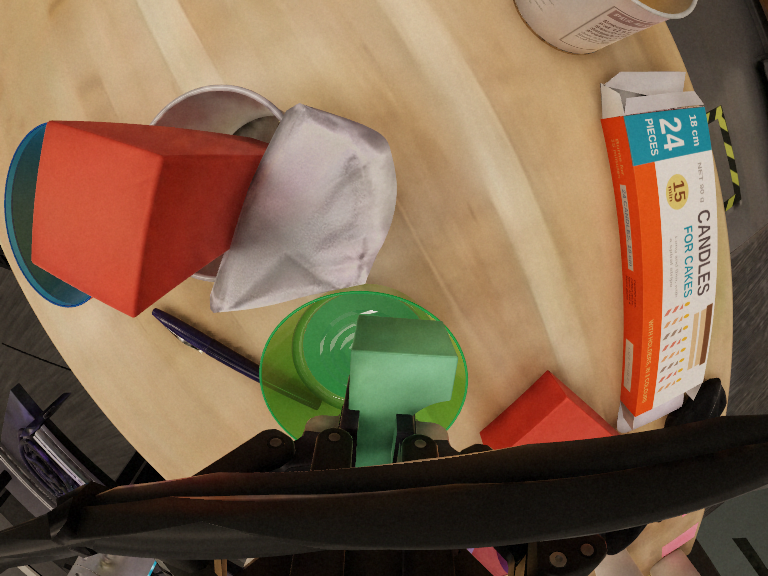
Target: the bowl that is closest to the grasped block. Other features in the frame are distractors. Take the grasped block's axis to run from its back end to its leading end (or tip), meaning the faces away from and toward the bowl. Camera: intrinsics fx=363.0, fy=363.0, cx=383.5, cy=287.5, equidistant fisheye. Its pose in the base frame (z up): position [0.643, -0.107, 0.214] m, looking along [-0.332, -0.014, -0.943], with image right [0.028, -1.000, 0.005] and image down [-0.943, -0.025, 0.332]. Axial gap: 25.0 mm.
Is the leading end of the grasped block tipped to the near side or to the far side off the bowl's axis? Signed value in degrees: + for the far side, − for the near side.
4

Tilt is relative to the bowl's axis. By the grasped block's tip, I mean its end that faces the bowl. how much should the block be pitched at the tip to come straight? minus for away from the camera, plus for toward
+4°

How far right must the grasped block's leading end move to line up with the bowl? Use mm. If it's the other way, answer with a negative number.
-16.0

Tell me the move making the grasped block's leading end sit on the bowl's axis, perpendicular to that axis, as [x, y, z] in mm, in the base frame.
[-19.0, 15.9, 0.0]

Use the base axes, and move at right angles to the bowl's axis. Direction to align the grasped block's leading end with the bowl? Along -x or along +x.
-x

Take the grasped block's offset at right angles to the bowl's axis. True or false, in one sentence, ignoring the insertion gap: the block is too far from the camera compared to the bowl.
False, it is not too far from the camera.

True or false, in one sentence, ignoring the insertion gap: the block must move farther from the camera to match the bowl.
True, it must move farther from the camera.

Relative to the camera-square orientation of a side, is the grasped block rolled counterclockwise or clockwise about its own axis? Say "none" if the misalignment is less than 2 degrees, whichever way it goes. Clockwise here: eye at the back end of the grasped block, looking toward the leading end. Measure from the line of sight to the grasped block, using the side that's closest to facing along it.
Clockwise

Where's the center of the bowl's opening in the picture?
[362, 391]

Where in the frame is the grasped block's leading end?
[393, 390]

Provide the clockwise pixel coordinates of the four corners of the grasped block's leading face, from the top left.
[357, 314], [443, 320], [422, 450], [351, 446]

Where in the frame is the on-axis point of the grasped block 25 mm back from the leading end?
[394, 421]

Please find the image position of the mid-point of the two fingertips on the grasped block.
[377, 394]

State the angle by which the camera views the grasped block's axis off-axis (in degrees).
32 degrees

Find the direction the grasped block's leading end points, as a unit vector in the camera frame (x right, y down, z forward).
[0.00, -0.27, 0.96]

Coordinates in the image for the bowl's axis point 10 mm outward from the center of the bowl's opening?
[361, 402]

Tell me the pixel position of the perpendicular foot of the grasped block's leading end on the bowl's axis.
[360, 419]

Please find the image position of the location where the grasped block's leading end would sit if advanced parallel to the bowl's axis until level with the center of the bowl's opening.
[392, 363]

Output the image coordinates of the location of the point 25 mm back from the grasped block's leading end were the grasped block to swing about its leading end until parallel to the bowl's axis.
[395, 424]
